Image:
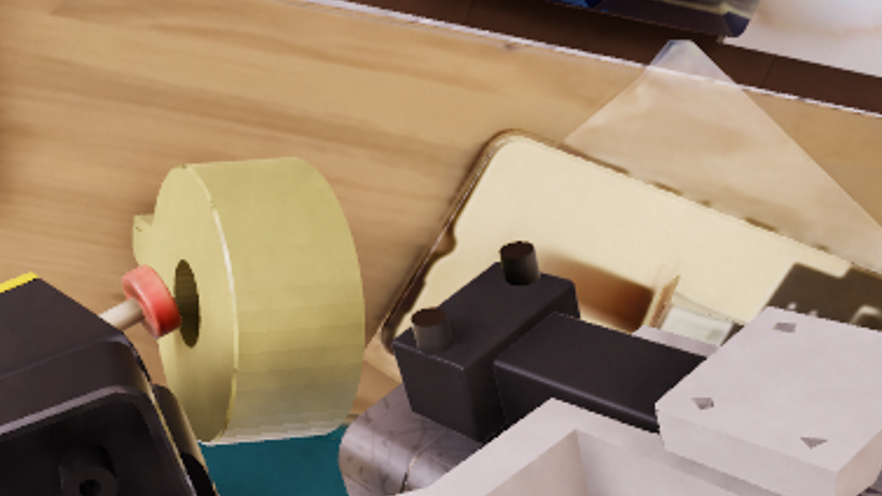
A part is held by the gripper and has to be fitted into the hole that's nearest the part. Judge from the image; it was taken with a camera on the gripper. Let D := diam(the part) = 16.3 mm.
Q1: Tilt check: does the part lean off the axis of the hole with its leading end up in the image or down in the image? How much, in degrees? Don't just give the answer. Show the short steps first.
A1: Leading end at (163, 294)
10 mm back along its center line: (125, 315)
If it were straight, that would be at (120, 298)
The difference has a component of 17.5 px down in the image
At about 4.43 px/mm, that's 17.5 / 4.43 = 4.0 mm
Its rear end leans asin(4.0 / 10) = 24° that way, so its leading end points up in the image
Answer: 24° up
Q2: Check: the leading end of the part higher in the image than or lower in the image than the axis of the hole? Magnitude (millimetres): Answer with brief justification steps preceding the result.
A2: Leading end at (163, 294), hole at (186, 303)
Gap along the axis ≈ 5.1 mm
Pushed straight in, it lands at (185, 293)
Its miss has a component of 10.4 px up in the image
Scale that way ≈ 4.4 px/mm
Offset = 10.4 / 4.4 = 2.4 mm
Answer: 2.4 mm higher
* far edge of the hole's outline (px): (174, 304)
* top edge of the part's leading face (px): (146, 263)
